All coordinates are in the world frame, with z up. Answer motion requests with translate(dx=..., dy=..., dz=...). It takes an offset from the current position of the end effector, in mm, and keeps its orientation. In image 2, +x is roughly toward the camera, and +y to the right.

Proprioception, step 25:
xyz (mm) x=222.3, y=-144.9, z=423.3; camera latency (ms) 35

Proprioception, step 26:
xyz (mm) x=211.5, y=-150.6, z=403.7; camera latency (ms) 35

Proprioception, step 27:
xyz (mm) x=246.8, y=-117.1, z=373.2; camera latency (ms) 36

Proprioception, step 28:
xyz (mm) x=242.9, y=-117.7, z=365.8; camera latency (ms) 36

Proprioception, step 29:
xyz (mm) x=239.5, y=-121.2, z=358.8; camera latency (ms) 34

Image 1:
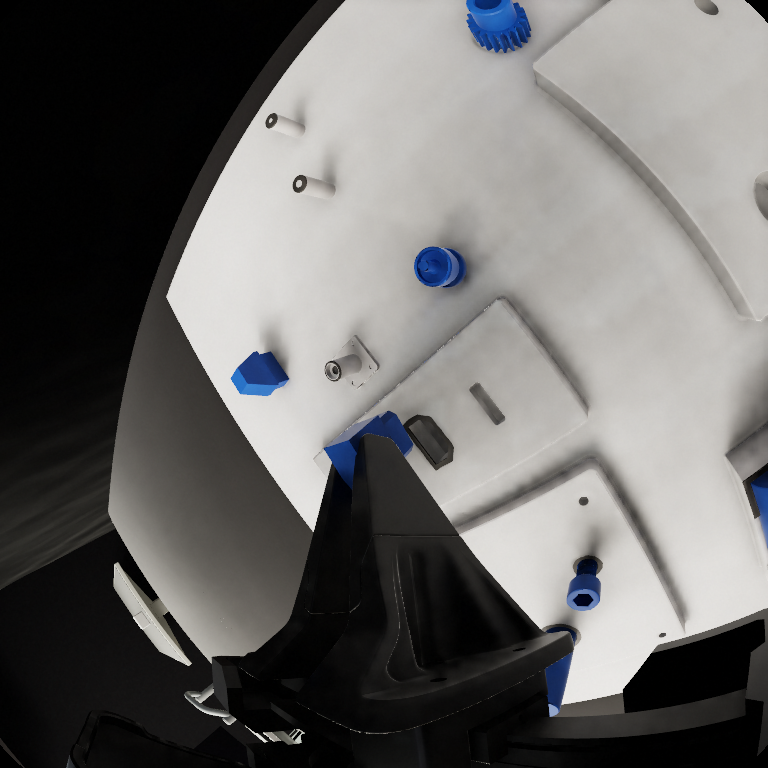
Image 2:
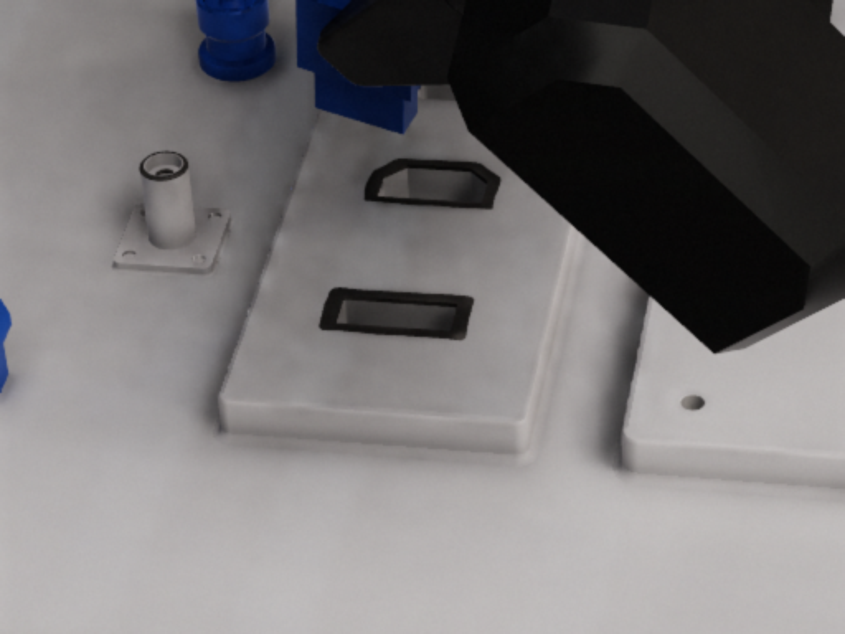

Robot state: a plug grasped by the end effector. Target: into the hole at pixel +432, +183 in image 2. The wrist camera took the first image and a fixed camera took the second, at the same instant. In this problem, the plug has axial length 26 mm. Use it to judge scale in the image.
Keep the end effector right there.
translate(dx=0.0, dy=0.0, dz=0.0)
